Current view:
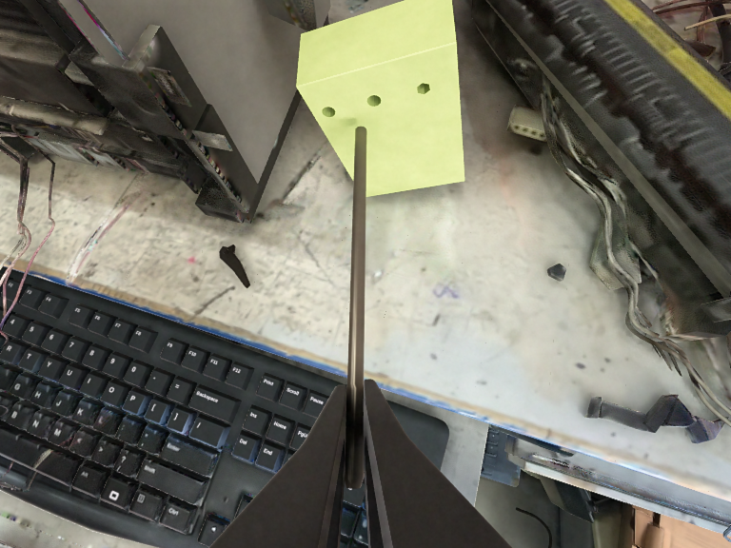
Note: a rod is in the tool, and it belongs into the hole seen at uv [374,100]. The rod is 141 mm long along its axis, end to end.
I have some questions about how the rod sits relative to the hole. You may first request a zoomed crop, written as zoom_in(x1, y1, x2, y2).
zoom_in(310, 70, 440, 200)
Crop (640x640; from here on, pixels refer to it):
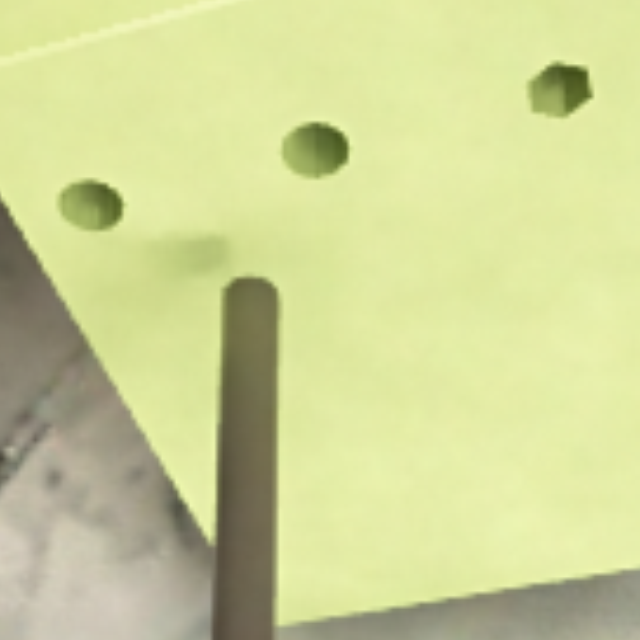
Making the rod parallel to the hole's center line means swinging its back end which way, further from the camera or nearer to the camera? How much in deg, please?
4.1° further
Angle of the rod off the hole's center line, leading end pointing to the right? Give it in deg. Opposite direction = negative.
0.3
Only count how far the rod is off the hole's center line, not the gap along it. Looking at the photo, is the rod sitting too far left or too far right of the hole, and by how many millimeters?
Too far left, 6 mm
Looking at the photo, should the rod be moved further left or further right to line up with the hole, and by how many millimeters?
Further right, 6 mm
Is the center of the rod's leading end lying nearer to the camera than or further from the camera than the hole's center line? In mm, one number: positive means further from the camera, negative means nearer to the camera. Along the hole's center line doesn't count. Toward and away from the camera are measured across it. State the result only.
10
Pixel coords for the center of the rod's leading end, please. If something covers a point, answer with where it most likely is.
(250,298)
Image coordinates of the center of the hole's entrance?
(315,150)
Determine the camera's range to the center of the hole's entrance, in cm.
16.7 cm
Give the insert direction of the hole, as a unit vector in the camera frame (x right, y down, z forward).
[0.01, -0.95, 0.31]
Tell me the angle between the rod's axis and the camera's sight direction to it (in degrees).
44.6
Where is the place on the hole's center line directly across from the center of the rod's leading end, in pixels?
(315,220)
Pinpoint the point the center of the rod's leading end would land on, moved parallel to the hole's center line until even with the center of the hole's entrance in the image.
(251,231)
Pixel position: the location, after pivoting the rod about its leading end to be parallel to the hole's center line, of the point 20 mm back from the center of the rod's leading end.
(248,481)
